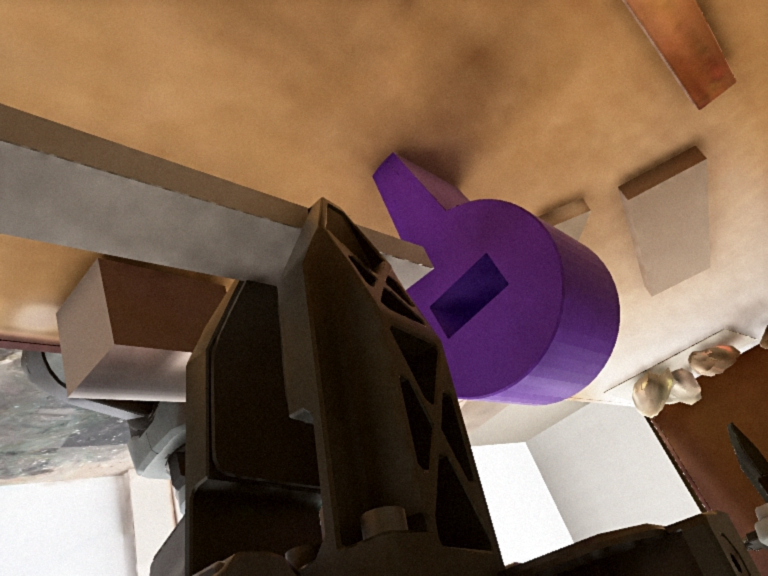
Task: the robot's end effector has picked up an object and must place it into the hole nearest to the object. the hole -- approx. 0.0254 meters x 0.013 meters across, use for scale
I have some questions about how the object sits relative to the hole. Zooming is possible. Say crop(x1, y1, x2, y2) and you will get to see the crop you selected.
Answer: crop(120, 60, 550, 490)
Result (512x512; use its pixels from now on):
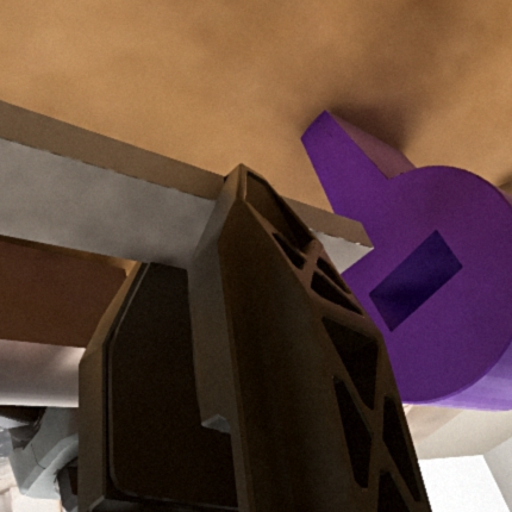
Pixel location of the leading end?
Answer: (336, 259)
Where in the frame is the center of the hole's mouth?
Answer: (413, 281)
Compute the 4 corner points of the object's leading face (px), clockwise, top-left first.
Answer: (301, 270), (360, 221), (374, 248), (313, 296)
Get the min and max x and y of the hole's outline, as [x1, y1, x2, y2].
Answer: [368, 229, 463, 332]
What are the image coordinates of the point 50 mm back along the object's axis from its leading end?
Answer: (174, 214)
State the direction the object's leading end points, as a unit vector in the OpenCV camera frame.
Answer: [0.61, 0.15, 0.77]
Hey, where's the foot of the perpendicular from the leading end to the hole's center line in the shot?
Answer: (363, 265)
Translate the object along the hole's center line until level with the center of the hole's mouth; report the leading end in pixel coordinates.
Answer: (387, 275)
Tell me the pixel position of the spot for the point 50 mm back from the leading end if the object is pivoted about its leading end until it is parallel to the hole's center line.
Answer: (165, 204)
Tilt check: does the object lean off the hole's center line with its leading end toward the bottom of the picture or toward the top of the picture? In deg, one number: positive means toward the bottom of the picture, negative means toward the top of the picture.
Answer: -1
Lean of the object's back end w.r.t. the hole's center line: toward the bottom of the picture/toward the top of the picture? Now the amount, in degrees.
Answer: Down, 1 degree
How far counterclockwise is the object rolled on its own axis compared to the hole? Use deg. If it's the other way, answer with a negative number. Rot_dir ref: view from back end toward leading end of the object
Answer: -6
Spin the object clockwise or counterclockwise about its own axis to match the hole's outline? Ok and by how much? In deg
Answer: Counterclockwise, 6 degrees
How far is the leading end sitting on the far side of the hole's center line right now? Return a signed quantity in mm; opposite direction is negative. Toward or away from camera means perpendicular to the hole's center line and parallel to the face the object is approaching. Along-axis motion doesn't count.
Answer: 8.3
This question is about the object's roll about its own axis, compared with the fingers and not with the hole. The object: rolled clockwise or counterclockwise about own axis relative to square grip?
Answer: Counterclockwise
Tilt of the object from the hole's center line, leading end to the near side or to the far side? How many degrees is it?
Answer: Far side, 4 degrees
